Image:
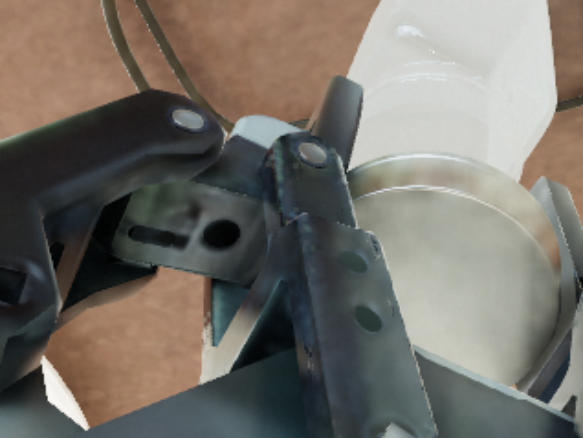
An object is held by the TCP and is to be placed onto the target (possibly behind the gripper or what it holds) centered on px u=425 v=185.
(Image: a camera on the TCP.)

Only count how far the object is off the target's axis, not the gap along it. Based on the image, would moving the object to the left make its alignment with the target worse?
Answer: No
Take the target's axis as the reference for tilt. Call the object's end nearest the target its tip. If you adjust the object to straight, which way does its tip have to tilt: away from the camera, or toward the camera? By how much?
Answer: Toward the camera, 1.8 degrees
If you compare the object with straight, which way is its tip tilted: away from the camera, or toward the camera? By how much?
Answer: Away from the camera, 1.8 degrees
